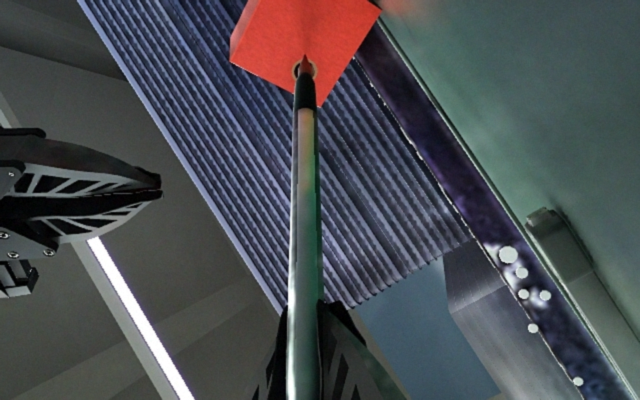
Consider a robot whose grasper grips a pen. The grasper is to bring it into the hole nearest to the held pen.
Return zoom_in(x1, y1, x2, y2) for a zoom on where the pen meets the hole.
zoom_in(260, 20, 360, 120)
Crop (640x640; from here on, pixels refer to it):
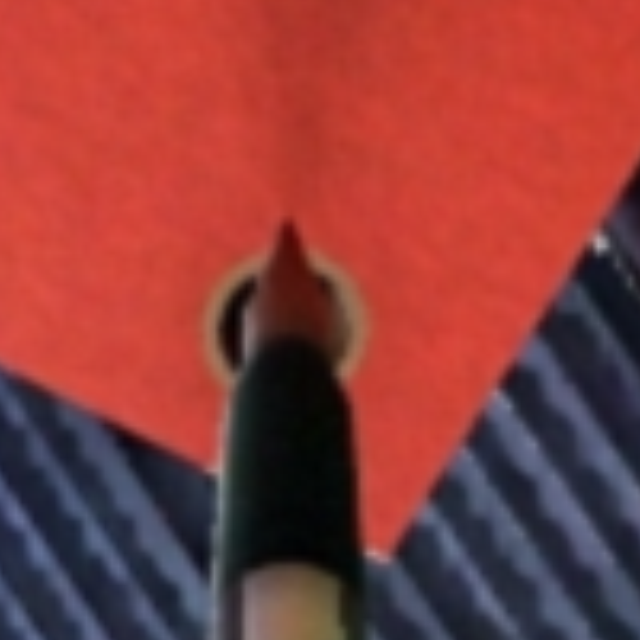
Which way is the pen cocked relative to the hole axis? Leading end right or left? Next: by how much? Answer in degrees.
right, 9°
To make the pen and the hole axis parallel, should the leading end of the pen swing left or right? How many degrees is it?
left, 9°
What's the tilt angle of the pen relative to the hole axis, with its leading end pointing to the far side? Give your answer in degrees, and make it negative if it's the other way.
-7
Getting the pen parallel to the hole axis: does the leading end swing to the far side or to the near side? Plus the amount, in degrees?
far side, 7°
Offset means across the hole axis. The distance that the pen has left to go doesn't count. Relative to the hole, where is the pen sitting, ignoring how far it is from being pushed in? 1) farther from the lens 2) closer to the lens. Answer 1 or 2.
2
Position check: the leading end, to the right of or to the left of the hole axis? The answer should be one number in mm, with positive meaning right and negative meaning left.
3
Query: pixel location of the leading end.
(288, 224)
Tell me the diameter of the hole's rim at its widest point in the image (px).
134 px
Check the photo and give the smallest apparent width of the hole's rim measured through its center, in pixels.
128 px
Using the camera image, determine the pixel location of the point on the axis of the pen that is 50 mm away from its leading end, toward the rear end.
(290, 592)
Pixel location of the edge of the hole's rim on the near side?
(264, 268)
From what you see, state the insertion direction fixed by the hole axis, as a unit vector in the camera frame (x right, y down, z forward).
[-0.15, -0.61, 0.78]
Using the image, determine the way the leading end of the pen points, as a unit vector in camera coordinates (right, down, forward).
[-0.03, -0.73, 0.68]
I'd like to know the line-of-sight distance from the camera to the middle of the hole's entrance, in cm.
24.1 cm
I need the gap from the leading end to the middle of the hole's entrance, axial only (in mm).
1 mm
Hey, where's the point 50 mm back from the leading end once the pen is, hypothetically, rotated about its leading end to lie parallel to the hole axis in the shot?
(379, 487)
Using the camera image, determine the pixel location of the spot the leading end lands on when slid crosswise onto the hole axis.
(287, 336)
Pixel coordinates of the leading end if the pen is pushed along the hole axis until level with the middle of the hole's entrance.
(286, 219)
